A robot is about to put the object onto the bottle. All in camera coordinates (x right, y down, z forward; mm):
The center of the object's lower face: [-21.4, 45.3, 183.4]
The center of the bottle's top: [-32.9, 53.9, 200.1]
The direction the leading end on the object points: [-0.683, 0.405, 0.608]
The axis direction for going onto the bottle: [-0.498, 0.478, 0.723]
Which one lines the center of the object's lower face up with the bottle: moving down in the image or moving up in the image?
up
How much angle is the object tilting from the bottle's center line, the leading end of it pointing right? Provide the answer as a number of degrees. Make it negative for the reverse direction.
-13
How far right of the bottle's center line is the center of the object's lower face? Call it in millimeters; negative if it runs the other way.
+0.8
